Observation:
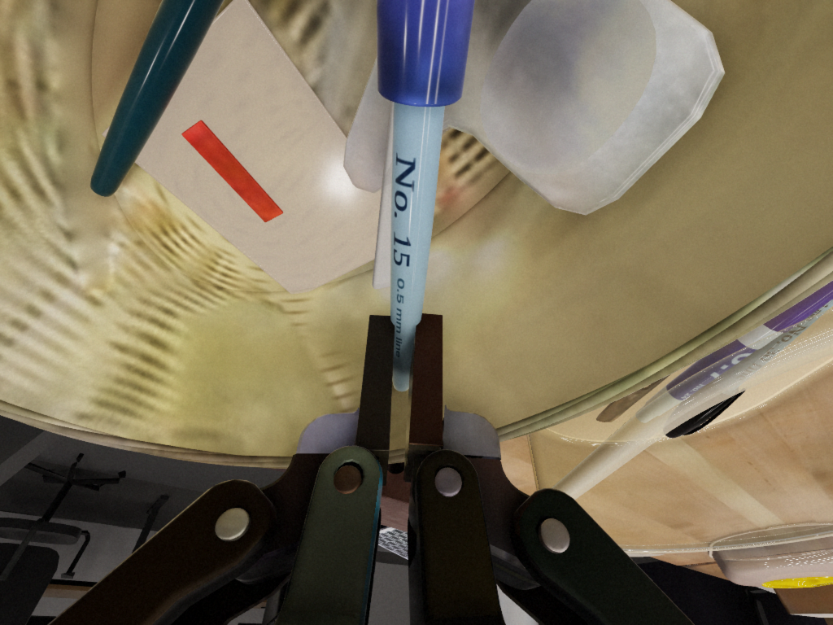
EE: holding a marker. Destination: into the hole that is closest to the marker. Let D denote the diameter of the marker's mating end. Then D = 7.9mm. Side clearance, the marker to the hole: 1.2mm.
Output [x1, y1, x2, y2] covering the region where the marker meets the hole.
[300, 310, 530, 540]
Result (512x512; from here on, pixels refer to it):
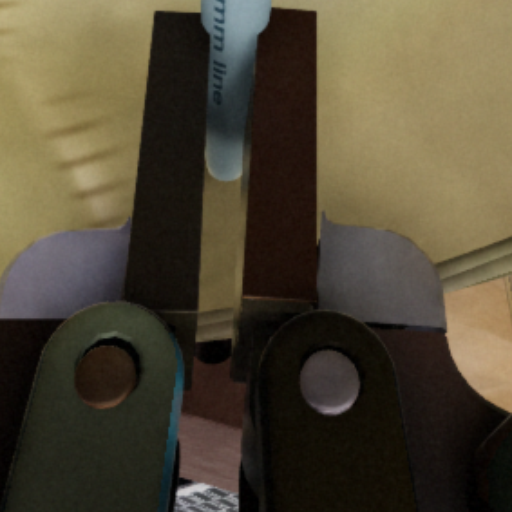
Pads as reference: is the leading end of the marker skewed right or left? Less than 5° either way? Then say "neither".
neither
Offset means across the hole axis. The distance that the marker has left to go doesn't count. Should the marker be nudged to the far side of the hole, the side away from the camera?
Yes
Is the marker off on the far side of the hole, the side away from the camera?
No
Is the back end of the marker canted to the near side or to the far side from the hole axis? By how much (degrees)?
far side, 2°
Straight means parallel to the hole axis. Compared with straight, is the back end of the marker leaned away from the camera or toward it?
Away from the camera
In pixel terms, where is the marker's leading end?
(225,167)
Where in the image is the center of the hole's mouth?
(212,339)
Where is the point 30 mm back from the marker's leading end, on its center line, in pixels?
(235,28)
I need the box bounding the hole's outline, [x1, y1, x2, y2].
[188, 315, 236, 364]
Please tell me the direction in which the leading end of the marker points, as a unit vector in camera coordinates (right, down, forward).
[-0.07, 0.70, 0.71]
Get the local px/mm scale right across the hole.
4.6
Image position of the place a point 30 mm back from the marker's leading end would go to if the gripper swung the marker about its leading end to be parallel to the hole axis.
(237,35)
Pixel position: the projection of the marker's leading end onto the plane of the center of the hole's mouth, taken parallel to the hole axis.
(209,350)
